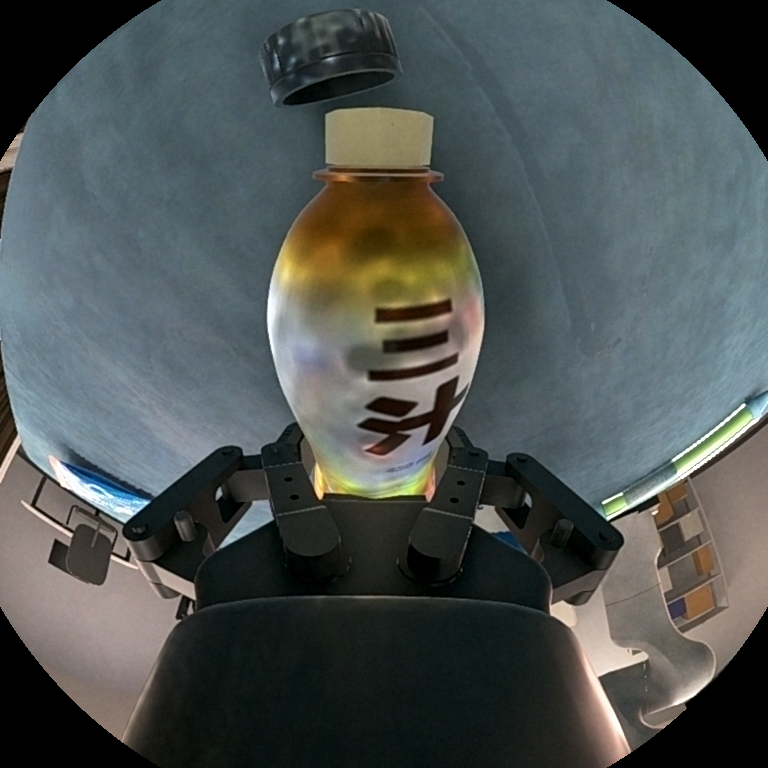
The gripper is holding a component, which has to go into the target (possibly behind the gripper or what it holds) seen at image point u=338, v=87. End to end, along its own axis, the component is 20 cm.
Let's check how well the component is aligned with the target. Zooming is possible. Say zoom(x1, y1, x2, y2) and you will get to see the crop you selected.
zoom(140, 0, 600, 460)
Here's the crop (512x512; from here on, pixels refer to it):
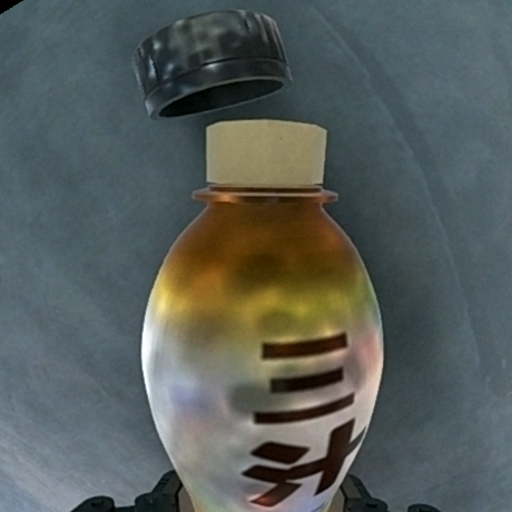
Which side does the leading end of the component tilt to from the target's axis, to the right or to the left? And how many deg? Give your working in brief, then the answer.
Leading end at (266, 125)
50 mm back along its center line: (262, 322)
If it were straight, that would be at (307, 318)
The difference has a component of 44.4 px to the left
At about 3.8 px/mm, that's 44.4 / 3.8 = 11.7 mm
Its tail end leans asin(11.7 / 50) = 14° that way, so its leading end points to the right
Answer: right, 14°
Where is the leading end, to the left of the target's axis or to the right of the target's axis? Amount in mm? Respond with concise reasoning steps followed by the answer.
Leading end at (266, 125), target at (220, 97)
Gap along the axis ≈ 9.1 mm
Pushed straight in, it lands at (257, 89)
Its miss has a component of 37.7 px to the right
Scale that way ≈ 4.84 px/mm
Offset = 37.7 / 4.84 = 7.8 mm
Answer: right, 7.8 mm
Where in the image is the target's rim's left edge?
(160, 116)
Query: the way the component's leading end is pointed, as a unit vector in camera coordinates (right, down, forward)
[0.03, -0.71, -0.70]
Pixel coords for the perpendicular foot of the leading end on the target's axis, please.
(230, 133)
